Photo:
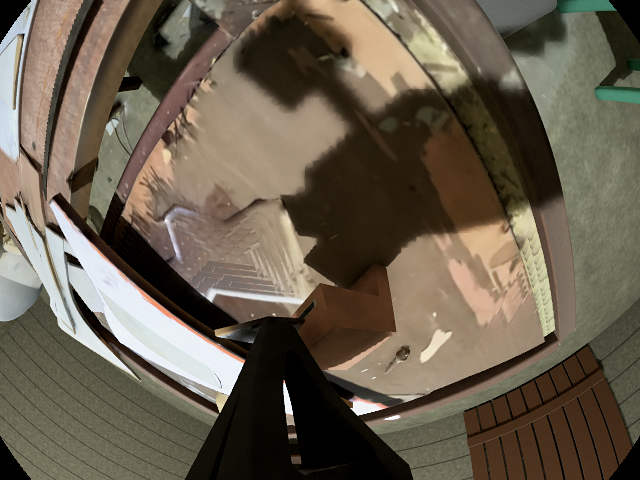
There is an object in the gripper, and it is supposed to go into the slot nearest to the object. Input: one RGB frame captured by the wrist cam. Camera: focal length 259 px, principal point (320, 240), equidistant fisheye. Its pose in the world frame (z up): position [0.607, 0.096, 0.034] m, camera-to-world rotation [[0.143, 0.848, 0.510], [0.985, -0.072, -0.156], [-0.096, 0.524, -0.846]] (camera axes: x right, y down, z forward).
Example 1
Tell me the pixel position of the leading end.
(299, 329)

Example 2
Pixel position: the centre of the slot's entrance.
(300, 318)

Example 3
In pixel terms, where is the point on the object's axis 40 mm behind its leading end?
(217, 334)

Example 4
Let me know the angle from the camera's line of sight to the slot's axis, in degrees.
59°

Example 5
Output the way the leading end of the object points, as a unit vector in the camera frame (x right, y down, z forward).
[0.77, 0.13, 0.63]

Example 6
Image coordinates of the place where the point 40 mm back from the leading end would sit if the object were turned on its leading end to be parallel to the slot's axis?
(216, 315)

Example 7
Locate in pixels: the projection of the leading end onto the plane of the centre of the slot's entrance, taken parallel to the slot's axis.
(303, 330)

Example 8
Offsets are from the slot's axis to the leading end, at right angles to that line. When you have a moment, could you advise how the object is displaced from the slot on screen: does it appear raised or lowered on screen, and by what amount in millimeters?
Lowered, 5.4 mm

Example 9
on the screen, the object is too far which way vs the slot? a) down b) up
a

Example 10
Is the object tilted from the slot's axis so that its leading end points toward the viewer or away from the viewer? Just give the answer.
away

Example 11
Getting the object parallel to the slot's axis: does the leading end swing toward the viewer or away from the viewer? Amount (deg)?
toward, 5°

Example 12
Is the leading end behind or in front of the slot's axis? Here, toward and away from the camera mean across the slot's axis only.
in front

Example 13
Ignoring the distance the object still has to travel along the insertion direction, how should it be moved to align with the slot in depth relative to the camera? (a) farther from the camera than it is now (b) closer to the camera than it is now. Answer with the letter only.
a

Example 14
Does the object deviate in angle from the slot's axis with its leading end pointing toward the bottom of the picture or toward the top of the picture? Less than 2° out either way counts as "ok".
up

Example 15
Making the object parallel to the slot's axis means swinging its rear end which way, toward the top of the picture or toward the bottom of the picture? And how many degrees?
up, 10°

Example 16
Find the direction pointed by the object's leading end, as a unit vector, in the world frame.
[0.54, 0.65, -0.54]

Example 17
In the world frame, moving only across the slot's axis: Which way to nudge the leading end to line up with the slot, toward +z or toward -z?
-z

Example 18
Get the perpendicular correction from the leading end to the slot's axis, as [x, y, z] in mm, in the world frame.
[-1.3, -2.1, -6.3]

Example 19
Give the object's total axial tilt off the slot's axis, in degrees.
11°
